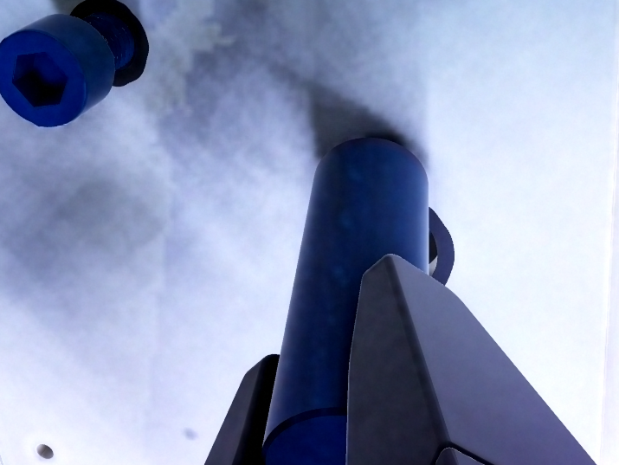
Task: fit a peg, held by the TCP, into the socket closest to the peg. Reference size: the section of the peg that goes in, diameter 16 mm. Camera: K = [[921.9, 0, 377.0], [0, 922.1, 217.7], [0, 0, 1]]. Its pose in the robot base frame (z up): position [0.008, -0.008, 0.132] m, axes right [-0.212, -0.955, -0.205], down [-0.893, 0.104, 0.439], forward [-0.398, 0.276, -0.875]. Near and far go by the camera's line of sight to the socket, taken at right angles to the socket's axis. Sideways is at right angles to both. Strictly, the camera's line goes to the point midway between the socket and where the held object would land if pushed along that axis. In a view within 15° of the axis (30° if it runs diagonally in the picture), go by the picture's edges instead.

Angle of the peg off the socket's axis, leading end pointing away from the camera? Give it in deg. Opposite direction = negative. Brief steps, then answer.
Leading end at (371, 185)
30 mm back along its center line: (355, 332)
If it were straight, that would be at (313, 296)
The difference has a component of 18.2 px further from the camera
At about 7.37 px/mm, that's 18.2 / 7.37 = 2.5 mm
Its tail end leans asin(2.5 / 30) = 5° that way, so its leading end points nearer to the camera
Answer: -5
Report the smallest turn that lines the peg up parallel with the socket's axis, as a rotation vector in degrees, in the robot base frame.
[-7, 10, 0]
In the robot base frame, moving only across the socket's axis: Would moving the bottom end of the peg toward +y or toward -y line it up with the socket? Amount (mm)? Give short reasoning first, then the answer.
Move to the right ≈ 5.2 mm, along [-0.57, -0.82, 0.00]
Move further from the camera ≈ 11.1 mm, along [-0.82, 0.57, 0.00]
y: 5.2 × -0.82 + 11.1 × 0.57 = 2.1 mm
Answer: +y, 2.1 mm
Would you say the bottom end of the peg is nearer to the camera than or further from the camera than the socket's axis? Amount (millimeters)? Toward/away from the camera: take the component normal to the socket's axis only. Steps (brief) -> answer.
Leading end at (371, 185), socket at (380, 251)
Gap along the axis ≈ 3.6 mm
Pushed straight in, it lands at (376, 175)
Its miss has a component of 67.0 px nearer to the camera
Scale that way ≈ 6.05 px/mm
Offset = 67.0 / 6.05 = 11.1 mm
Answer: nearer, 11.1 mm
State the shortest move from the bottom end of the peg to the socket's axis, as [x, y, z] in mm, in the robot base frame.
[-12.0, 2.1, 0.0]
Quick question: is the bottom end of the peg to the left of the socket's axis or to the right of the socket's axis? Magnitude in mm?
left, 5.2 mm
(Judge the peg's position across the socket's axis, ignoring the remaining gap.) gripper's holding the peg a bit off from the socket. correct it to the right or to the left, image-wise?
to the right
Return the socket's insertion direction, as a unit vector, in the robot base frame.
[0.00, 0.00, -1.00]
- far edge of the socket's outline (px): (358, 294)
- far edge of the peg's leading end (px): (350, 228)
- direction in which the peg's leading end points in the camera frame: [0.05, -0.58, 0.81]
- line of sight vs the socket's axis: 31°
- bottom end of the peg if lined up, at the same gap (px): (375, 262)
